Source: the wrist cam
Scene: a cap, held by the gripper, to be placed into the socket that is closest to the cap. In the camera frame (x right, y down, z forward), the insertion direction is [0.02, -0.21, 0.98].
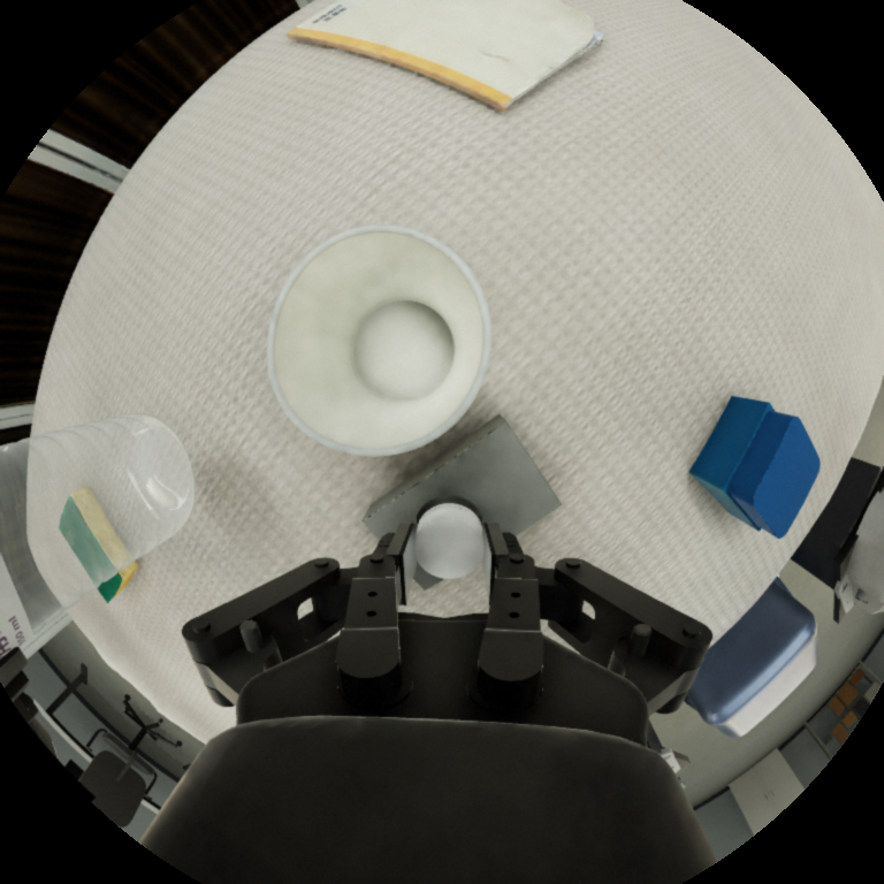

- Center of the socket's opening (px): (449, 527)
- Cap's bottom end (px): (449, 533)
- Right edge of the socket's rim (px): (483, 526)
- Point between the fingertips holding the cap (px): (449, 548)
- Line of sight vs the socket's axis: 26°
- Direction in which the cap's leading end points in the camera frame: [0.04, -0.19, 0.98]
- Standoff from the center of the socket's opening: 7 mm
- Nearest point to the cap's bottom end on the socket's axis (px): (449, 533)
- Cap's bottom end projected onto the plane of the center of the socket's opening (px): (449, 527)
